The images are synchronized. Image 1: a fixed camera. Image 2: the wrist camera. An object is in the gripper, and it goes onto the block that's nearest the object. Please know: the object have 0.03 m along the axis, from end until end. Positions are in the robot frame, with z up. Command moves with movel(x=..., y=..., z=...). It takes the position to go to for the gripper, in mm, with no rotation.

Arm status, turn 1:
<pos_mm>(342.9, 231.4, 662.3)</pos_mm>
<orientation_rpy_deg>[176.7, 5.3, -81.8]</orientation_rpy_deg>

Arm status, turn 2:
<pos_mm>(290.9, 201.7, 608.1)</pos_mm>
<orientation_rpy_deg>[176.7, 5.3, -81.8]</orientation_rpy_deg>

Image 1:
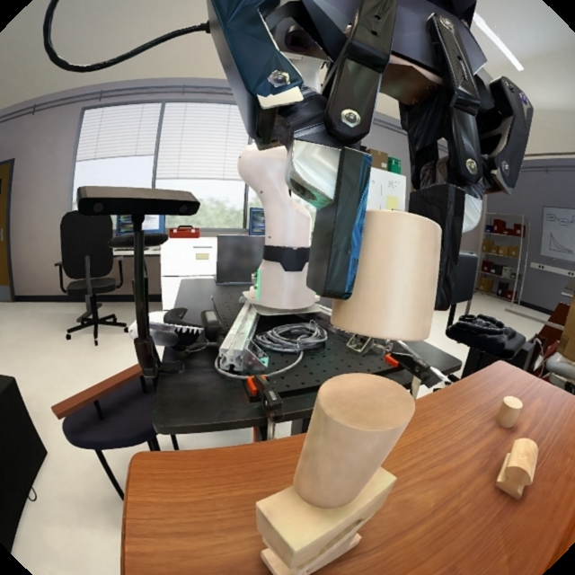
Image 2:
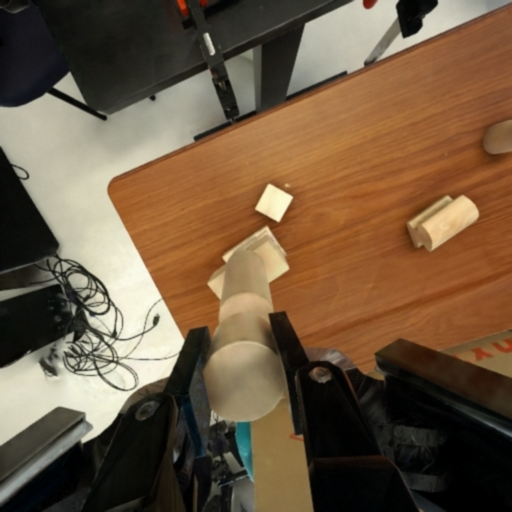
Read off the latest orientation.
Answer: [176.7, 5.3, -81.8]
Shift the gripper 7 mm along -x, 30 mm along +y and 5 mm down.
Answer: movel(x=283.9, y=231.7, z=603.1)
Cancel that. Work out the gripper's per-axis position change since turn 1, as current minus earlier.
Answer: (-52.0, -29.7, -54.2)
